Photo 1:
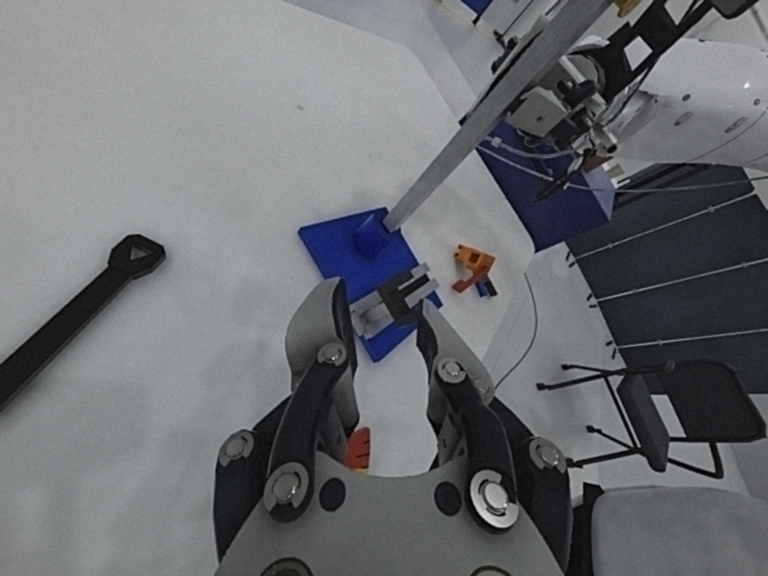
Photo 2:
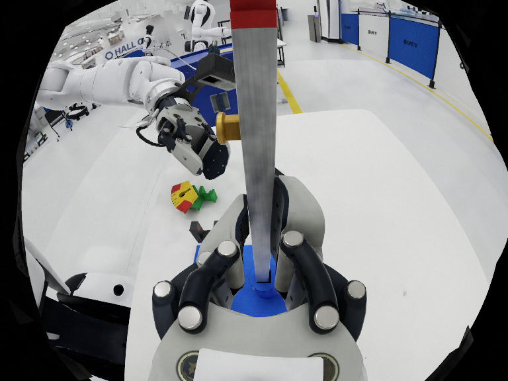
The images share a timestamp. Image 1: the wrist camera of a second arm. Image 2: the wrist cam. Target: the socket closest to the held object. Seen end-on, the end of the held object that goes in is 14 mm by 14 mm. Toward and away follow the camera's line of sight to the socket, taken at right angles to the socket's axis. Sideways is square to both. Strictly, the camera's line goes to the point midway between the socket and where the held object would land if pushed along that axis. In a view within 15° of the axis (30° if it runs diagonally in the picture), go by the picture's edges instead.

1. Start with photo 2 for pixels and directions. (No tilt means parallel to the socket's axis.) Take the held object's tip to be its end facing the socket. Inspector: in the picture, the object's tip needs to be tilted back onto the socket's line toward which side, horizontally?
Right

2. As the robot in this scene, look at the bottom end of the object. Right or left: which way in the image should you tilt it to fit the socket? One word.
right

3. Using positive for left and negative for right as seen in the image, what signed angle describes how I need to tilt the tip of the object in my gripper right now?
-5°

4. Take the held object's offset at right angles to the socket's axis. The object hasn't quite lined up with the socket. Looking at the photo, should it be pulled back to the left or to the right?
It should be pulled back to the right.

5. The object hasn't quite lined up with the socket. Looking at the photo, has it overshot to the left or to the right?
It has overshot to the left.

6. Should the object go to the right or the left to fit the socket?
It should go to the right.

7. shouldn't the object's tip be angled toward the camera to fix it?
yes

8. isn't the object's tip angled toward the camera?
no
